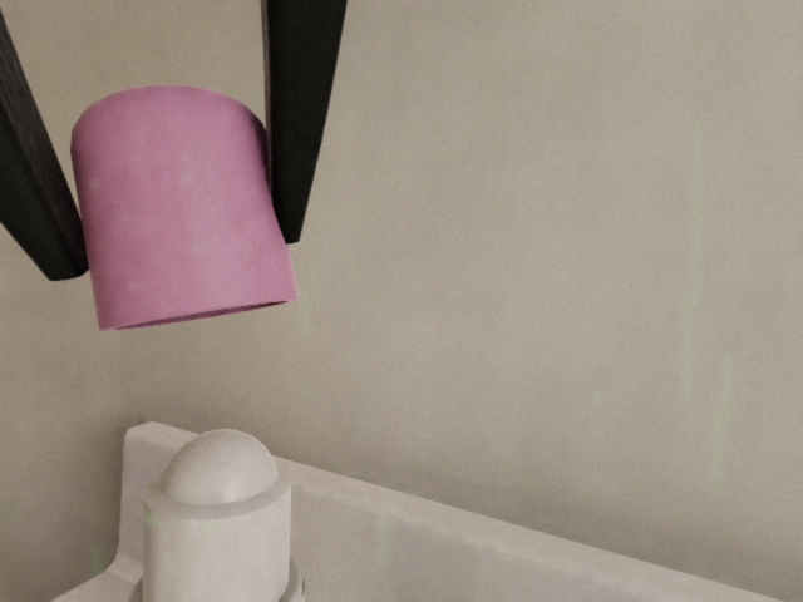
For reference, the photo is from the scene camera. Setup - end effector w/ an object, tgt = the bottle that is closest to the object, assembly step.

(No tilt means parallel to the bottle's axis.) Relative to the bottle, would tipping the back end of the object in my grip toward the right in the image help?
Yes
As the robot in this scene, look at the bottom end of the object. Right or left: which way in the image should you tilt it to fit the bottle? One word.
left
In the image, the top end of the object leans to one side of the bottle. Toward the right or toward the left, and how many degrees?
Toward the left, 10°
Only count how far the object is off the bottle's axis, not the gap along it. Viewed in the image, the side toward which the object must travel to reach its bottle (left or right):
Right
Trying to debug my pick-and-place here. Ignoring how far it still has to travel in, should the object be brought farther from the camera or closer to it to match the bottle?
Farther
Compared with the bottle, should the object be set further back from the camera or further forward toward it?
Further back
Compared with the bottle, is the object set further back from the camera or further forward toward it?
Further forward
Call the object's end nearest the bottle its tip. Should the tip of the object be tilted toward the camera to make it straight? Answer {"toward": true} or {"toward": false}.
{"toward": false}
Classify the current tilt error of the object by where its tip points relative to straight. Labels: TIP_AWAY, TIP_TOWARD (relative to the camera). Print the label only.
TIP_TOWARD
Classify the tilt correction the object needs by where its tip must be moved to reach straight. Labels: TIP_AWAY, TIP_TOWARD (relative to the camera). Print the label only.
TIP_AWAY
